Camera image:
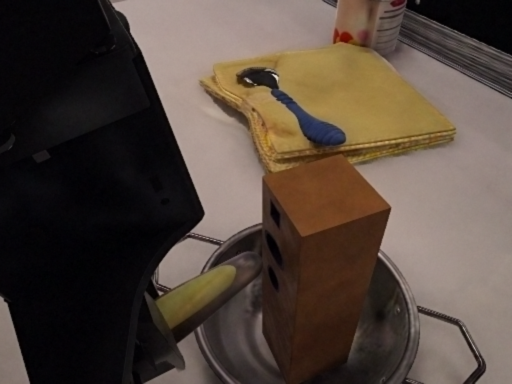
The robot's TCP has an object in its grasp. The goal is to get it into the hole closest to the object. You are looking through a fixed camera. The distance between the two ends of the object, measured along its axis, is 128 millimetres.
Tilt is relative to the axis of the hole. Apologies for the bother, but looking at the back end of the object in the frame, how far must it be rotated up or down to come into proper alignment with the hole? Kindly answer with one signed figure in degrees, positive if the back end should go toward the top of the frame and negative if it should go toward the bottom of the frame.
+14°
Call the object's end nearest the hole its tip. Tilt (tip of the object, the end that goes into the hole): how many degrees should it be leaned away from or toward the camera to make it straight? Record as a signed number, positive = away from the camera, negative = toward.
17°
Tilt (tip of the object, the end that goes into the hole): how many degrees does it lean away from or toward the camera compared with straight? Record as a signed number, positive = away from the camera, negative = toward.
-17°
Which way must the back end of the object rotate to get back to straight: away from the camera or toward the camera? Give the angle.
Toward the camera, 17°
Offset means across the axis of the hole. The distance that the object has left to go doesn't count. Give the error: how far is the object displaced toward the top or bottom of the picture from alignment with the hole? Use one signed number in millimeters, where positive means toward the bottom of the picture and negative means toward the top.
+1.3 mm
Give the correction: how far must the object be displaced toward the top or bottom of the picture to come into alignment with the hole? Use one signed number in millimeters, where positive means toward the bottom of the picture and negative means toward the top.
-1.3 mm
